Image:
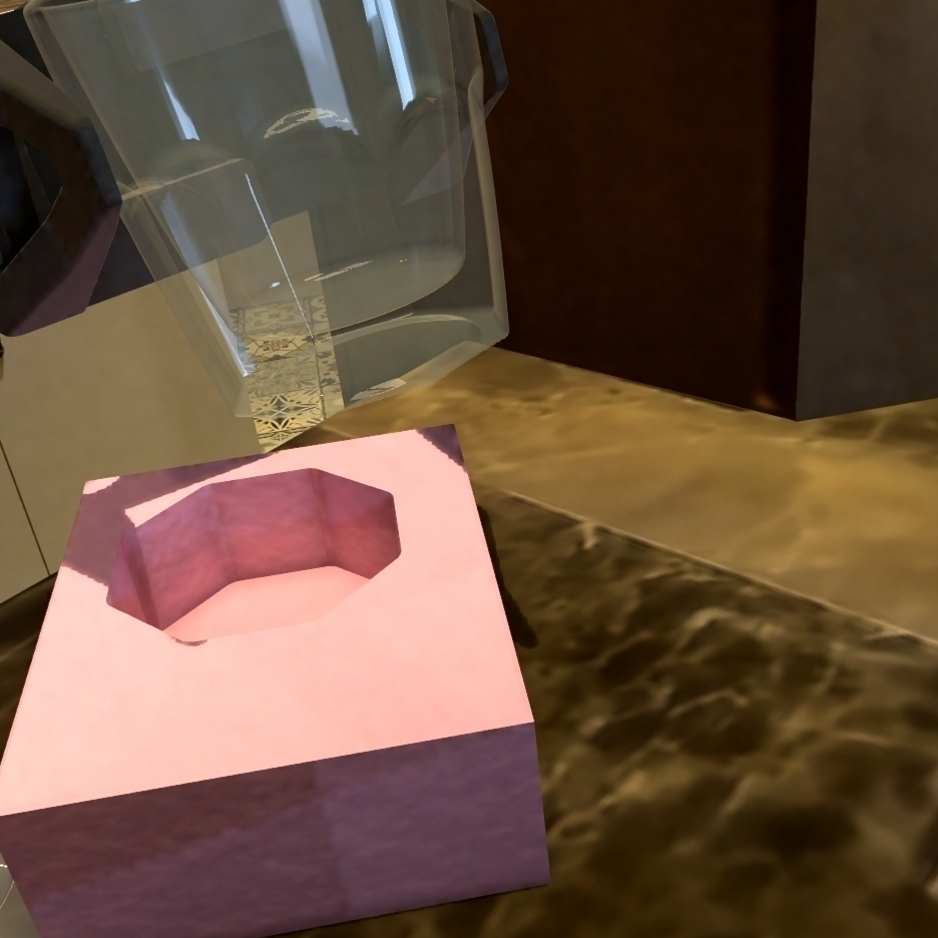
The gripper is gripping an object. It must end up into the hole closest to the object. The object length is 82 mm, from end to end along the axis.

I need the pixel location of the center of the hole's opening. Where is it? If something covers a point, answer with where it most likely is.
[256, 545]
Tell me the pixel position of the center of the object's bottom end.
[370, 363]
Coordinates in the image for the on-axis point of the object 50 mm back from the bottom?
[293, 123]
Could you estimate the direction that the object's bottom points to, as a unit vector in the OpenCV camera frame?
[0.26, 0.87, 0.41]
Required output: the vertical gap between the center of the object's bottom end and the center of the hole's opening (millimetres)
50.7 mm
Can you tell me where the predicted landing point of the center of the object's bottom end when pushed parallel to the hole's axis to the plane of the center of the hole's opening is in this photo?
[403, 559]
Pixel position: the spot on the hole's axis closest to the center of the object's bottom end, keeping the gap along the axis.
[209, 356]
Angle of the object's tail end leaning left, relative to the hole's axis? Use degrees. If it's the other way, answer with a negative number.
8
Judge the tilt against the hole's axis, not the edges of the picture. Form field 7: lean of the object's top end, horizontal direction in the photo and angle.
Left, 8°
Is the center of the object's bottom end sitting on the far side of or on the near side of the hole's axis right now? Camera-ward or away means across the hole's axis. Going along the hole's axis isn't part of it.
Near side
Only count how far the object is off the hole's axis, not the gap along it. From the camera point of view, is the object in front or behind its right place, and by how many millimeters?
In front, 19.6 mm
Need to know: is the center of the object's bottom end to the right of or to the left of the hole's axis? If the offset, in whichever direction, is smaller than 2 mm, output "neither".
Right
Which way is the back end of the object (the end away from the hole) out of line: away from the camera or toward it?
Away from the camera
